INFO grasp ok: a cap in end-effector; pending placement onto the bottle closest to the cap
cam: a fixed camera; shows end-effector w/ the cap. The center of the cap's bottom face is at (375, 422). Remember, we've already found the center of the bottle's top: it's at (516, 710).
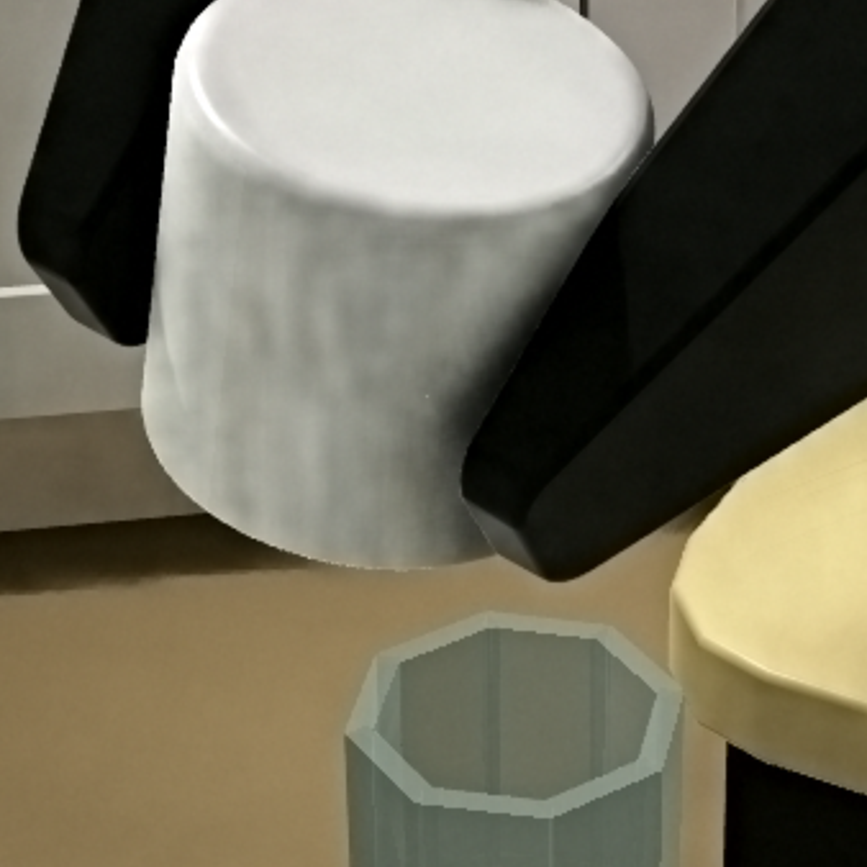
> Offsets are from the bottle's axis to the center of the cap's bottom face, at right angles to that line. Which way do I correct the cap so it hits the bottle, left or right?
right
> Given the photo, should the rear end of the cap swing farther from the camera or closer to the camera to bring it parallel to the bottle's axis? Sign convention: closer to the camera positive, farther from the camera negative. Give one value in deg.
-6
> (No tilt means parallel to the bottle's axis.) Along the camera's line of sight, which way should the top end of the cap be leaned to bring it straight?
Away from the camera
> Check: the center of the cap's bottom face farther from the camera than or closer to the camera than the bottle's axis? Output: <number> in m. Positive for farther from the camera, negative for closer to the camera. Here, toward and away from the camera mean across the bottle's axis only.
0.0028
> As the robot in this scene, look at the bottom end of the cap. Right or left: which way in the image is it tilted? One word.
left
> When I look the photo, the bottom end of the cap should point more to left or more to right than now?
right
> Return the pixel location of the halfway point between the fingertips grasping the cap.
(320, 441)
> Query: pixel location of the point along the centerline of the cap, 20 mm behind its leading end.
(418, 98)
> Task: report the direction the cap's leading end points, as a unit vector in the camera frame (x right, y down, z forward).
[-0.23, 0.75, 0.62]
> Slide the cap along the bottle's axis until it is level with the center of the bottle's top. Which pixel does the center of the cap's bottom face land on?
(384, 682)
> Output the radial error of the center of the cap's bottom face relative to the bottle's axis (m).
0.0074 m
